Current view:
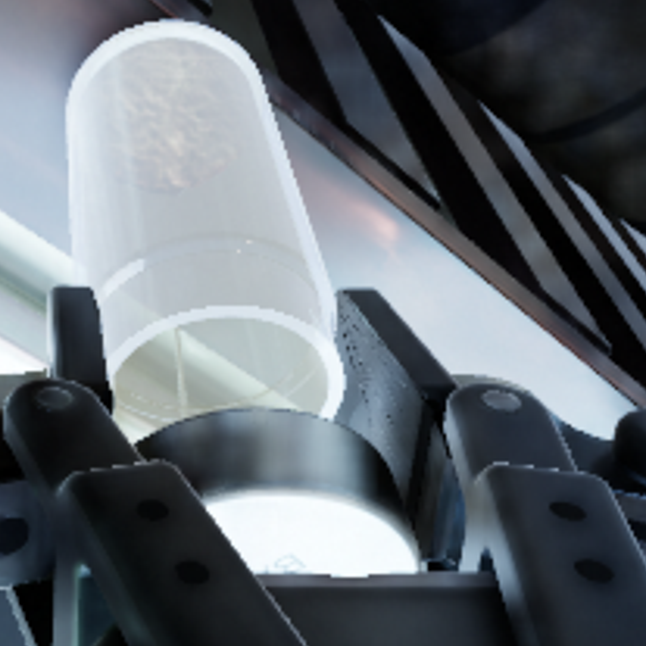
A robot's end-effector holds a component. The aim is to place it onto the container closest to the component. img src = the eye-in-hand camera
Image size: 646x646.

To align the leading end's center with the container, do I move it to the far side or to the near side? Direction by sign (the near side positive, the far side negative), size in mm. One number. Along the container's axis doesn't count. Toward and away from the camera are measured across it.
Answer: +4.8
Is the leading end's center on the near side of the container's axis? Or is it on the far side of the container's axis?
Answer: Far side
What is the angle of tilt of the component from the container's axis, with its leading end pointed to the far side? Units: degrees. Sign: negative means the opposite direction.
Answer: +1
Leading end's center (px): (238, 512)
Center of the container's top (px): (218, 397)
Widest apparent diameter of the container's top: 252 px
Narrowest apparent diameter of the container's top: 169 px
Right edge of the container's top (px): (345, 376)
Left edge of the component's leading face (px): (87, 536)
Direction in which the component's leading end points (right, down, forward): [-0.03, -0.59, 0.80]
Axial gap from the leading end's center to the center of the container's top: 17.5 mm
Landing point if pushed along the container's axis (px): (220, 418)
